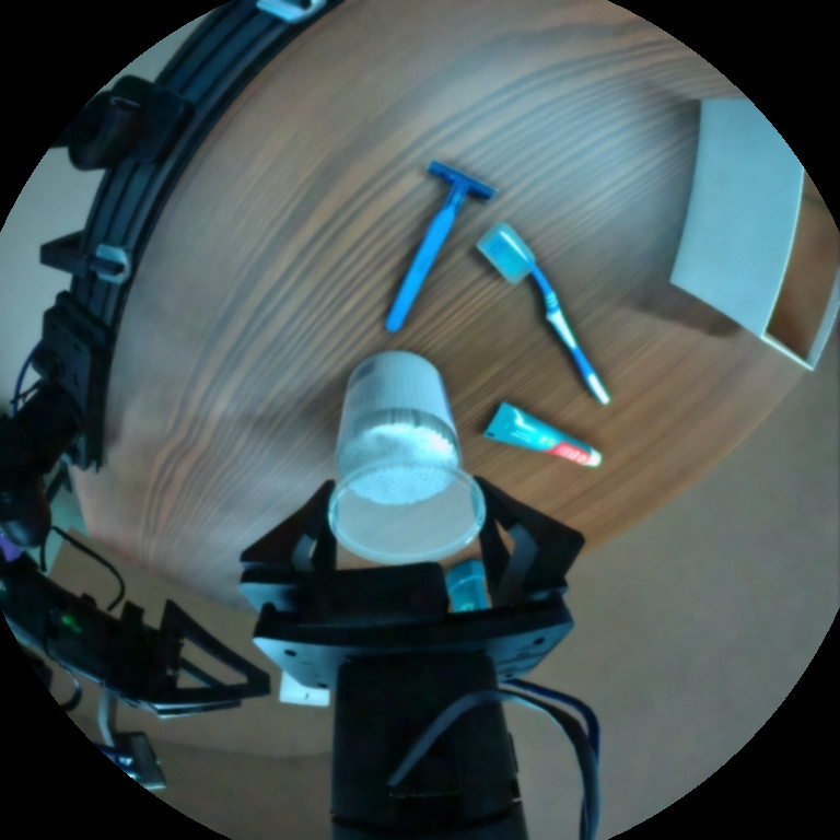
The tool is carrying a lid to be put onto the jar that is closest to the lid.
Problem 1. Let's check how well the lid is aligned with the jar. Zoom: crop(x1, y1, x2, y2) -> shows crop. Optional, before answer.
crop(260, 360, 500, 600)
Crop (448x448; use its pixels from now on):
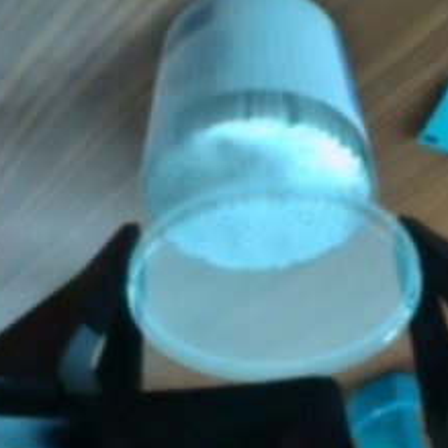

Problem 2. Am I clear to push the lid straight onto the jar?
Not yet. Swing the lid's tail end 6° away from the viewer, pivoting on its leading end. Move the lid 2.9 mm to the left. Then push it straight on.

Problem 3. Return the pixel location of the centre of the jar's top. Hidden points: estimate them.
[259, 205]

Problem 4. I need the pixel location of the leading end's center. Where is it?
[274, 290]

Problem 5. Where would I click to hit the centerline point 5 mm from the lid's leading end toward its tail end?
[275, 304]

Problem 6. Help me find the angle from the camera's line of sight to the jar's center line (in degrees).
48°

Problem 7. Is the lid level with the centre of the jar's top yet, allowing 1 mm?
no

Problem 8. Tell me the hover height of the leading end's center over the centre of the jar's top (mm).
32.1 mm

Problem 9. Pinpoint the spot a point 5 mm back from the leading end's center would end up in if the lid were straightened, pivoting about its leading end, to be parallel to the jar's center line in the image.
[275, 305]

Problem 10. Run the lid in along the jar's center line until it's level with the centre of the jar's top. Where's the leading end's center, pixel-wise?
[268, 205]

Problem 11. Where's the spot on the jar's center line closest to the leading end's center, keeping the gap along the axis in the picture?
[264, 290]
